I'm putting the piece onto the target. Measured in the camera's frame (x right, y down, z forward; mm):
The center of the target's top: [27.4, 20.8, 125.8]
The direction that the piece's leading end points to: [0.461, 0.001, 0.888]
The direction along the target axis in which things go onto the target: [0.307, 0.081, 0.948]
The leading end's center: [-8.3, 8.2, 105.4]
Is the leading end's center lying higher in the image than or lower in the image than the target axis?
Higher
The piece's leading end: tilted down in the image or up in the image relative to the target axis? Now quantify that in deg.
Up, 4.3°
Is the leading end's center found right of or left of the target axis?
Left
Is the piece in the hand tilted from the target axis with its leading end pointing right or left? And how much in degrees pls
Right, 9.6°
